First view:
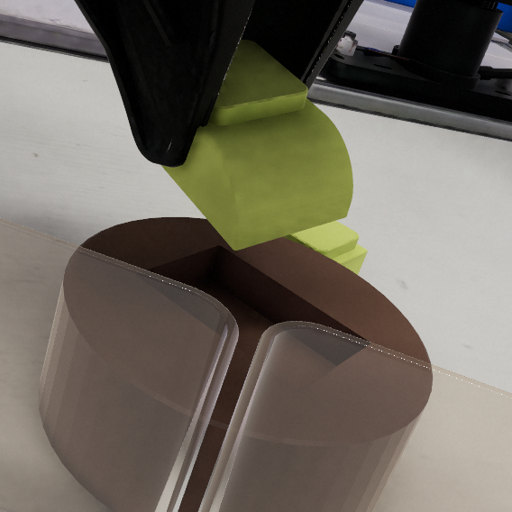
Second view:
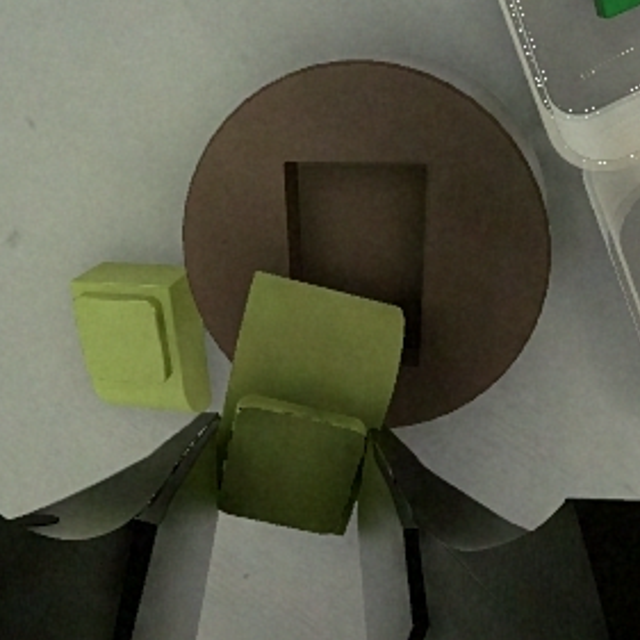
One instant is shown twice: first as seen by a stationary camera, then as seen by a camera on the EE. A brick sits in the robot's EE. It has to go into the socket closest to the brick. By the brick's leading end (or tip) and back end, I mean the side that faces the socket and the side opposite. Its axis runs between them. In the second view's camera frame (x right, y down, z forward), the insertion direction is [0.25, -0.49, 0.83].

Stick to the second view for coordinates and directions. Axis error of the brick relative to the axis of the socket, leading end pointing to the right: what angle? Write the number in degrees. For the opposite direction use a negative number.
-14.2
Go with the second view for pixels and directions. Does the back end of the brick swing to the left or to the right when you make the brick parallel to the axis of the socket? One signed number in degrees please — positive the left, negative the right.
14.2
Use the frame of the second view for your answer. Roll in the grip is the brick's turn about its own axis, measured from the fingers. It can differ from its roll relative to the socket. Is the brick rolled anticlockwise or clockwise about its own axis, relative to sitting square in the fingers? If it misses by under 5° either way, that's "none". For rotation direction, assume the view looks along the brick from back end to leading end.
Clockwise
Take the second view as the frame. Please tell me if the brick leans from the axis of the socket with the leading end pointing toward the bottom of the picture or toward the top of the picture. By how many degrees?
Down, 3.3°
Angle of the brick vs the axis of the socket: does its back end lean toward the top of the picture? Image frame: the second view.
Yes
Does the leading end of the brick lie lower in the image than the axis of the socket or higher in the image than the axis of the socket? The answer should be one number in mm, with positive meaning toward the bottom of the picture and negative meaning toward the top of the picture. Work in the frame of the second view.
20.4
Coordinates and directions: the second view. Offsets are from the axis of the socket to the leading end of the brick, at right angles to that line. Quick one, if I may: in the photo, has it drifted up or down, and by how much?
Down, 20.4 mm
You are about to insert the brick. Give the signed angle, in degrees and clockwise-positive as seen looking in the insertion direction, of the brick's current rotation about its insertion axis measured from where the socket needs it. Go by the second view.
+16.1°
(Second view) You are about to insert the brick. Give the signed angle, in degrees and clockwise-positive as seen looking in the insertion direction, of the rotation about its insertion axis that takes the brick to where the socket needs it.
-16.1°
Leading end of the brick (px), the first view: (236, 174)
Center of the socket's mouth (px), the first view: (254, 308)
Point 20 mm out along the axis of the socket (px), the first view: (279, 236)
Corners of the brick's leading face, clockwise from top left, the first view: (132, 133), (238, 112), (347, 217), (234, 252)
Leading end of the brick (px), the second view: (302, 388)
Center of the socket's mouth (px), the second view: (354, 269)
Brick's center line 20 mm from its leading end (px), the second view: (299, 430)
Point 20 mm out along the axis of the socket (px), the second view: (335, 298)
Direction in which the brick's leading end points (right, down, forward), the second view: [0.01, -0.46, 0.89]
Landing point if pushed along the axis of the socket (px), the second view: (328, 344)
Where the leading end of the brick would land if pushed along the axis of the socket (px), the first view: (209, 260)
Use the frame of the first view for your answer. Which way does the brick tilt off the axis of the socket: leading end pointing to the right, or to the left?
Right
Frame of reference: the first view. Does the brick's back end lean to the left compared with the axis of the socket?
Yes
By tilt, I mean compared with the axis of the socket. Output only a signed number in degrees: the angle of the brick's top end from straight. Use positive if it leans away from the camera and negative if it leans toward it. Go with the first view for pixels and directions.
-13.9
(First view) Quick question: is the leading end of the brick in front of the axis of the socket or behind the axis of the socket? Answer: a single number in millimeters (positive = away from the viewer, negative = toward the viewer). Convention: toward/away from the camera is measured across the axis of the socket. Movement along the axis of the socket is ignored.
16.0
